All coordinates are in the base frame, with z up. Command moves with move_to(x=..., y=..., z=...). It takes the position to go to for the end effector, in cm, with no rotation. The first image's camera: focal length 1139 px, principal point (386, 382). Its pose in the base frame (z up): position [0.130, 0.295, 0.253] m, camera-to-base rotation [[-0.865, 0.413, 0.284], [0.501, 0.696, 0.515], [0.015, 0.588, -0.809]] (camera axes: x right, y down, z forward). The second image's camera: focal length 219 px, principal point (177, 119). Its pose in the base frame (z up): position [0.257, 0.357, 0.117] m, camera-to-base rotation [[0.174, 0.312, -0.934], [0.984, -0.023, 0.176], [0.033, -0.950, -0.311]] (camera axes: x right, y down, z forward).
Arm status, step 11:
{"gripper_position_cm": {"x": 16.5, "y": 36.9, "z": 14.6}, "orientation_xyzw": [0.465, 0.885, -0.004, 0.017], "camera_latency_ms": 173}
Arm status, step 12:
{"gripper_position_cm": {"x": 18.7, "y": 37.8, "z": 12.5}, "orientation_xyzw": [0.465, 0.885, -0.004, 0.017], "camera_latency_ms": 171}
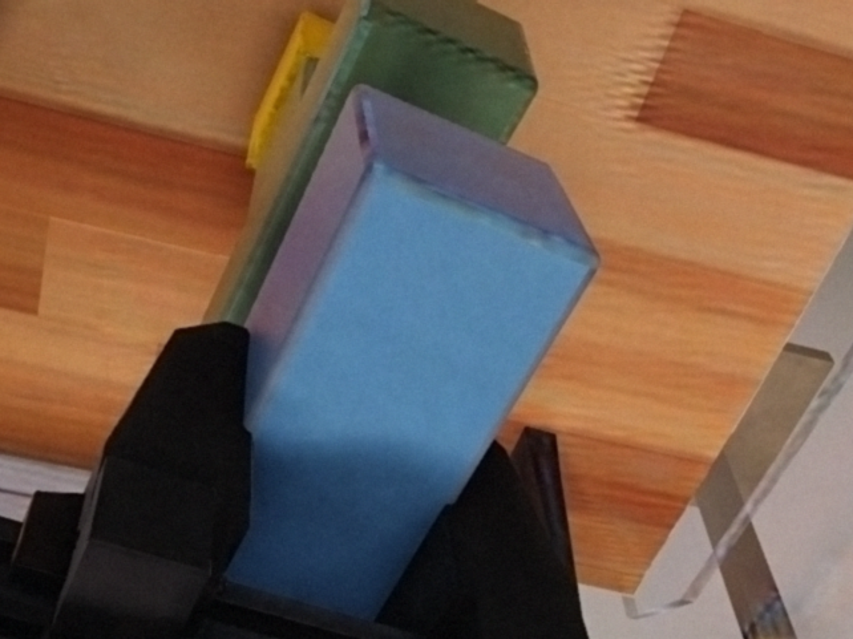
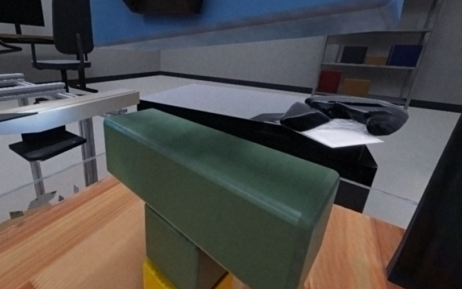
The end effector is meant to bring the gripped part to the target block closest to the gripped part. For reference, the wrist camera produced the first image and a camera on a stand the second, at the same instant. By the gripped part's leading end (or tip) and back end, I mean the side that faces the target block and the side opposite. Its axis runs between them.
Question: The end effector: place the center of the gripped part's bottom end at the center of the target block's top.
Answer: move_to(x=18.5, y=37.9, z=9.2)
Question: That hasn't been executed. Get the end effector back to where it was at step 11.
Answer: move_to(x=16.5, y=36.9, z=14.6)
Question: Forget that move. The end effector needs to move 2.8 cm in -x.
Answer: move_to(x=15.9, y=37.8, z=12.5)
